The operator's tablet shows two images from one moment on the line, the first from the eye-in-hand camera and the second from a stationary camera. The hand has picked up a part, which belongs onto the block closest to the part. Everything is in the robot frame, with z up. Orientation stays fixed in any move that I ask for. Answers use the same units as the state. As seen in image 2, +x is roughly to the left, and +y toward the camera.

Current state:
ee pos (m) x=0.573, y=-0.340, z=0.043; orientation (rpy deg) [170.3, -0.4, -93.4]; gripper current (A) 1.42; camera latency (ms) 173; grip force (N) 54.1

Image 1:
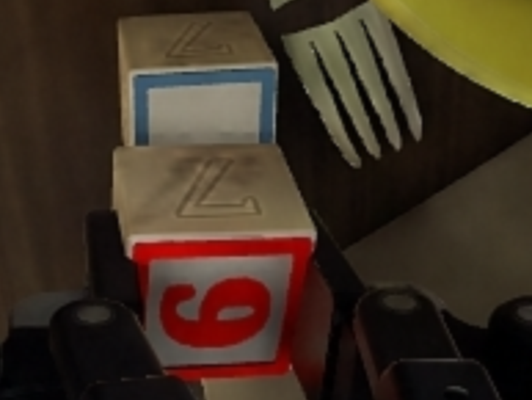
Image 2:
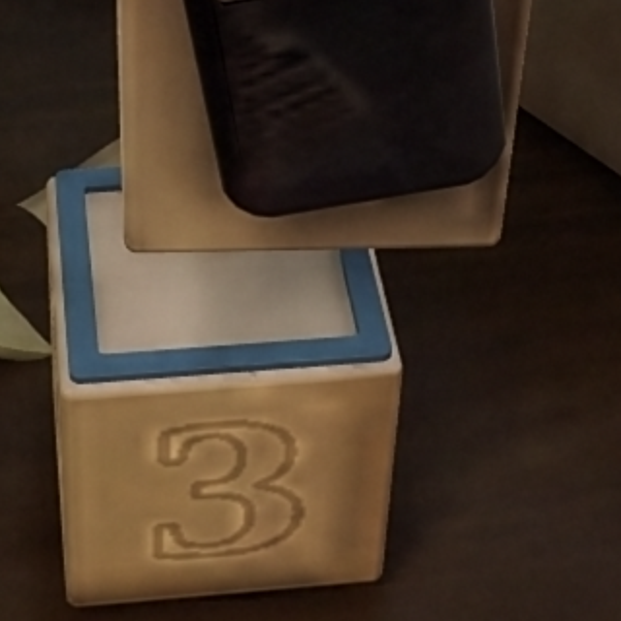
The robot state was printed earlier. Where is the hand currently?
x=0.573, y=-0.340, z=0.043

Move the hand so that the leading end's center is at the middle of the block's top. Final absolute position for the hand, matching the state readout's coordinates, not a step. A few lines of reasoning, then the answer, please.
Now at x=0.573, y=-0.340, z=0.043
Move by x=0.006, y=-0.005, z=-0.018
x: 0.573 + 0.006 = 0.579
y: -0.340 - 0.005 = -0.345
z: 0.043 - 0.018 = 0.025
=> x=0.579, y=-0.345, z=0.025

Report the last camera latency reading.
173 ms
